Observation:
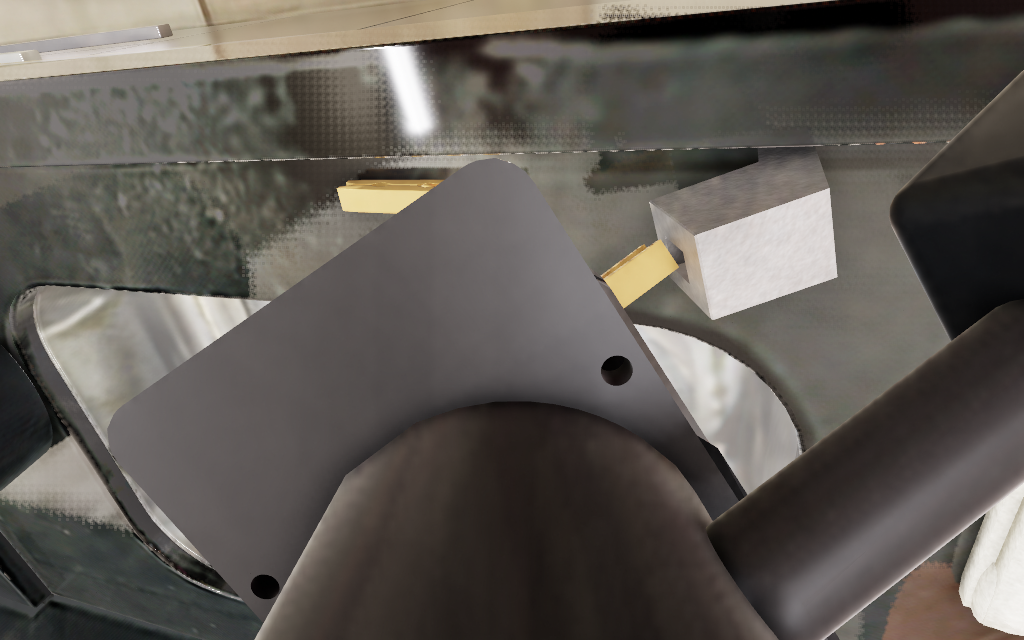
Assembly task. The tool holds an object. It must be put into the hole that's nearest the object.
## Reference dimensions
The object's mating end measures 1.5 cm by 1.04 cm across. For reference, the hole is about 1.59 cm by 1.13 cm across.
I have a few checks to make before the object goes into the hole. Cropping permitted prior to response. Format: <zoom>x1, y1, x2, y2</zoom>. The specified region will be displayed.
<zoom>570, 170, 700, 300</zoom>
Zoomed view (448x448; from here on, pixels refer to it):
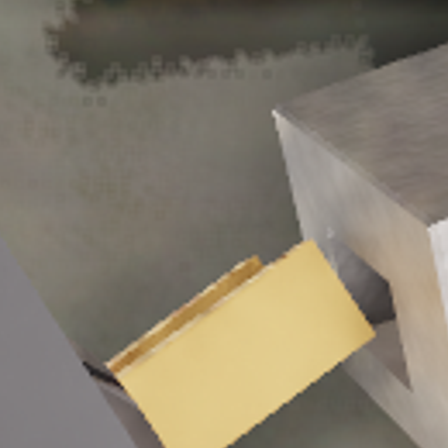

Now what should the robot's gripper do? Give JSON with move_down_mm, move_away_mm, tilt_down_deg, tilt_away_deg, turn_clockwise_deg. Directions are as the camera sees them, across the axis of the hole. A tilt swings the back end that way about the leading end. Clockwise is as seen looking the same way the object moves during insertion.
{"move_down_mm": 3.1, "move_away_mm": -0.4, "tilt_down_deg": -17, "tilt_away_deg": 10, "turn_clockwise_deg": 20}

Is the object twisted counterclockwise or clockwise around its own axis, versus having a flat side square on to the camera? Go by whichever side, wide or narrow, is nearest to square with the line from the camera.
clockwise
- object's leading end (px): (309, 295)
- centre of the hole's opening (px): (369, 309)
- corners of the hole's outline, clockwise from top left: (327, 229), (389, 282), (412, 393), (351, 334)
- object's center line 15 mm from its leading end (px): (184, 388)
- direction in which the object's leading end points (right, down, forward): [0.80, -0.59, 0.13]
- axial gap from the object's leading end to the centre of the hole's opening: 4.7 mm
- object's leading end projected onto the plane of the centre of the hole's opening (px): (357, 278)
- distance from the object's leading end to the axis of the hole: 3.1 mm
